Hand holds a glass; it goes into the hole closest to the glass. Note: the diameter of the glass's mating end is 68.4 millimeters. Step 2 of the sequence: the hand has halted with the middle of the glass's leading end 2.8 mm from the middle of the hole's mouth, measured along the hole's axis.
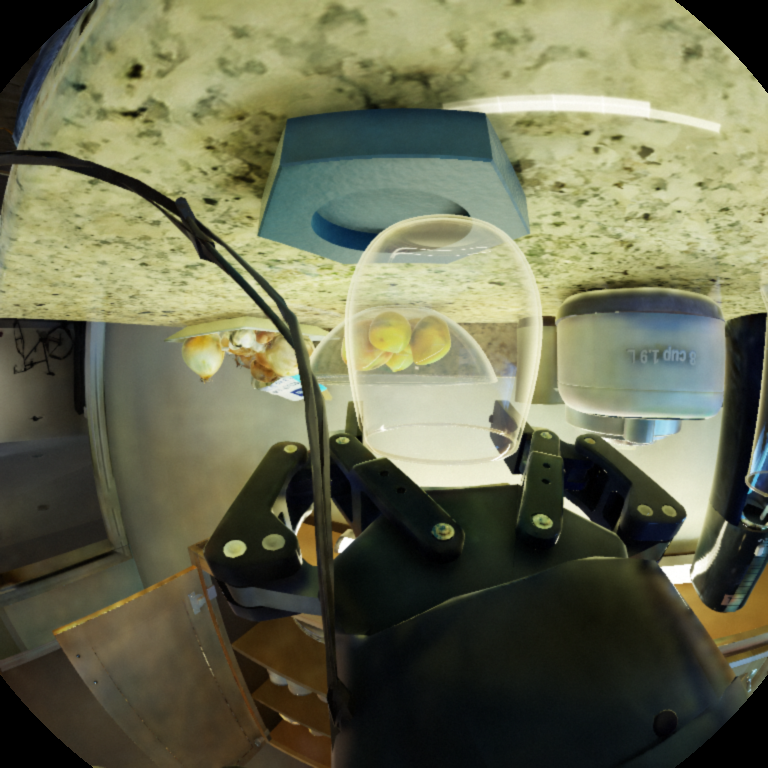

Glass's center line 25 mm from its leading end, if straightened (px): (444, 288)
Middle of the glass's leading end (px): (443, 234)
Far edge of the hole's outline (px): (397, 253)
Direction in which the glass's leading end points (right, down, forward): [0.01, -1.00, -0.09]
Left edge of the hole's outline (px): (314, 232)
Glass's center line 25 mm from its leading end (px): (443, 288)
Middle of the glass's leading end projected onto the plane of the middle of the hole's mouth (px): (442, 228)
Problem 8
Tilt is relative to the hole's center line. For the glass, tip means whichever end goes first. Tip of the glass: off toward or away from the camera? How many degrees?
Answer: Toward, 1.7°
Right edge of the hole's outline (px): (472, 228)
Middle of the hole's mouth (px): (391, 227)
